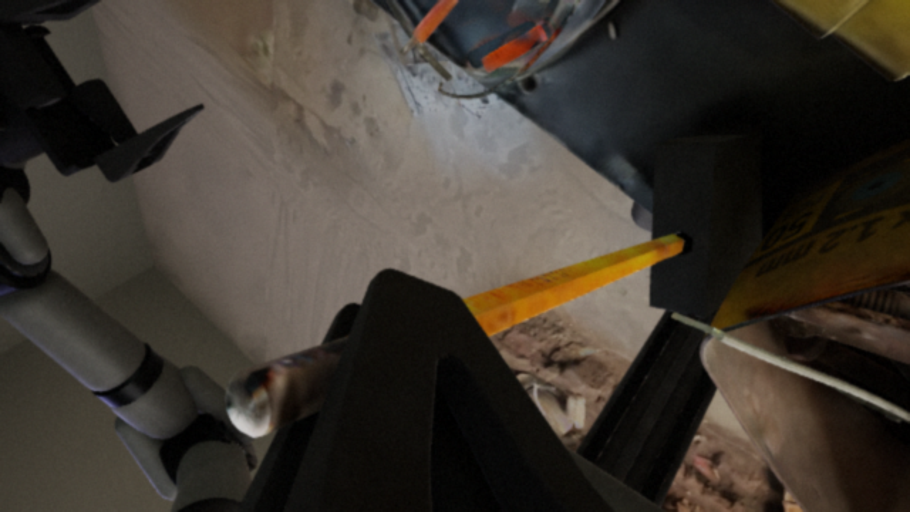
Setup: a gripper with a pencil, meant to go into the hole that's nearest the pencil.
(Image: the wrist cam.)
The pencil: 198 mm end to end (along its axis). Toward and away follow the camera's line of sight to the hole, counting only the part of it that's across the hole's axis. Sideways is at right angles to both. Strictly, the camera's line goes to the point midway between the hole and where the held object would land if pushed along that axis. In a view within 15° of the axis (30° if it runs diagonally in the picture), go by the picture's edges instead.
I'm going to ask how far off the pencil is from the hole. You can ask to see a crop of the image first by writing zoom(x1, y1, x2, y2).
zoom(610, 160, 760, 310)
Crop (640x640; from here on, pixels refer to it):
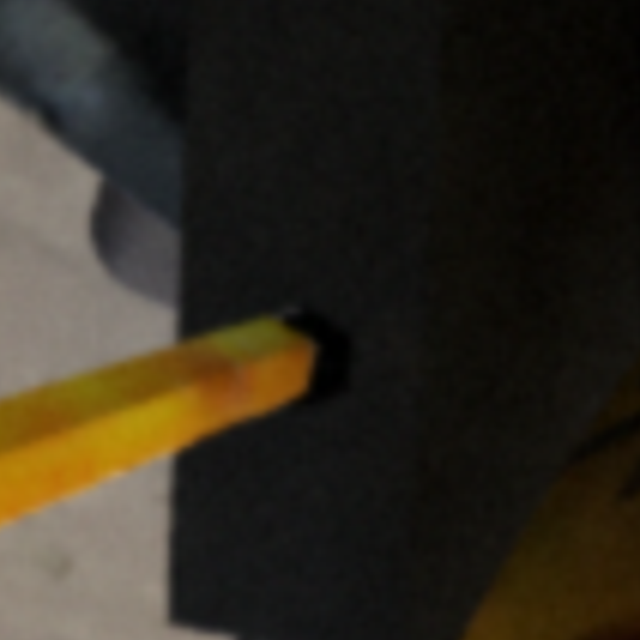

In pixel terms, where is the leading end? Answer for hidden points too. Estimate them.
[310, 346]

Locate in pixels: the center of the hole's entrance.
[302, 357]

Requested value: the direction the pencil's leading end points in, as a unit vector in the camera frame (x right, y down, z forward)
[0.56, -0.11, 0.82]

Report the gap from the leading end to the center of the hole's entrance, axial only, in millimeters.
9.4 mm

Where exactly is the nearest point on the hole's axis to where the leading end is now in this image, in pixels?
[260, 378]

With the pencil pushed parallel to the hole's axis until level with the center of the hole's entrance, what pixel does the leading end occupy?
[351, 327]

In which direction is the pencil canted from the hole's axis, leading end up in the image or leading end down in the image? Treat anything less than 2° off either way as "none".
none

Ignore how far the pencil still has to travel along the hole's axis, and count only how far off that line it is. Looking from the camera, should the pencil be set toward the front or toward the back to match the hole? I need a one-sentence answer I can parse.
It should be set toward the back.

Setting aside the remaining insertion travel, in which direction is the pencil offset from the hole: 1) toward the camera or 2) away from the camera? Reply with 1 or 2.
1

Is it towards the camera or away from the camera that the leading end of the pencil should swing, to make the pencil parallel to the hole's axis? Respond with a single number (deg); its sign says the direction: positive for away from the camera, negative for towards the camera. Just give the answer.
-12.2

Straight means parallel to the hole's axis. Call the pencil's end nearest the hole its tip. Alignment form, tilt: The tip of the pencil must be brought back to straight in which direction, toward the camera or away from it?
The tip must be brought back 12.2° toward the camera.

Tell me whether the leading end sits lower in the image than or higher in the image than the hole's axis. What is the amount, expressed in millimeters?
higher, 0.6 mm

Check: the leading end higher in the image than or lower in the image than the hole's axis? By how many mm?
higher, 0.6 mm
